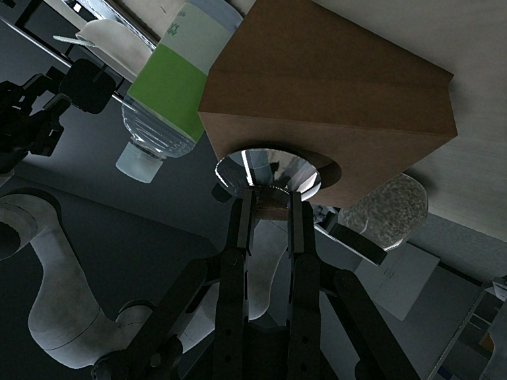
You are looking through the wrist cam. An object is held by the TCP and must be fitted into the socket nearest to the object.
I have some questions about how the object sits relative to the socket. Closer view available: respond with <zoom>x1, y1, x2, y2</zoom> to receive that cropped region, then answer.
<zoom>160, 40, 410, 290</zoom>
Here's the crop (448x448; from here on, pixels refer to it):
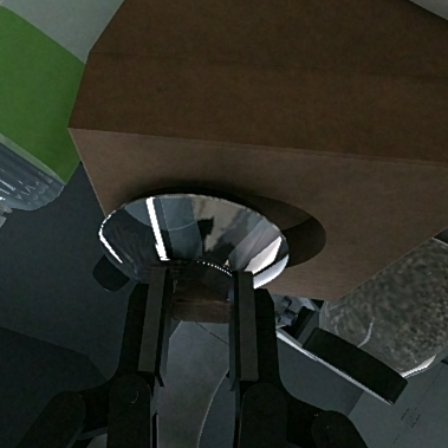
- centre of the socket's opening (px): [230, 240]
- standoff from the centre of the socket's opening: 6.1 mm
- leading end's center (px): [193, 240]

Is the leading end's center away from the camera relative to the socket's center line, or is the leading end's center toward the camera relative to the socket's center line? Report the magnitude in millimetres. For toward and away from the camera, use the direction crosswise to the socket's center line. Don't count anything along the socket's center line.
toward, 9.0 mm

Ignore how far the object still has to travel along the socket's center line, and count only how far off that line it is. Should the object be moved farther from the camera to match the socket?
Yes

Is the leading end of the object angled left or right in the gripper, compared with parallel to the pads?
right

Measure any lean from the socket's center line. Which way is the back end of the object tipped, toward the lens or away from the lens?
Toward the lens
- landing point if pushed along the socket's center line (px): [194, 228]
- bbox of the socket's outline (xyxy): [143, 192, 326, 271]
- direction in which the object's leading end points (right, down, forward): [0.13, -0.87, 0.47]
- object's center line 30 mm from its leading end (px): [185, 304]
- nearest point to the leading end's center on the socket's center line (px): [228, 252]
